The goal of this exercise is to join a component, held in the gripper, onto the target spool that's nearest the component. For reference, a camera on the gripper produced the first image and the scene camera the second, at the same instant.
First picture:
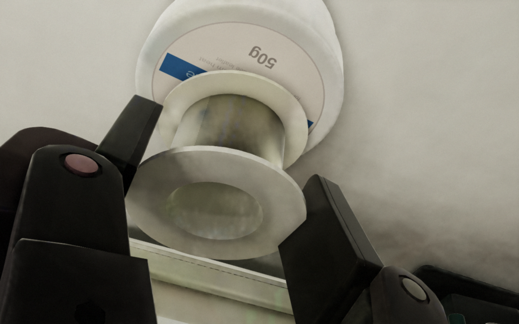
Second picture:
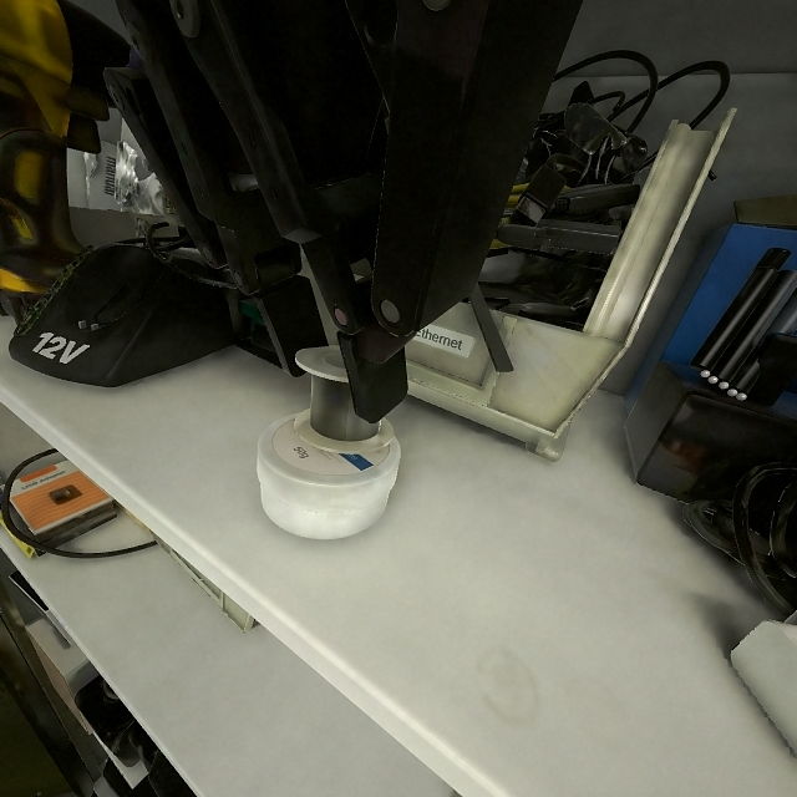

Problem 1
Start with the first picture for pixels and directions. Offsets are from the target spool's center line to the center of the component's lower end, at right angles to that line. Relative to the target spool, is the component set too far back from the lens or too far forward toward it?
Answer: Too far back from the lens, 10 mm.
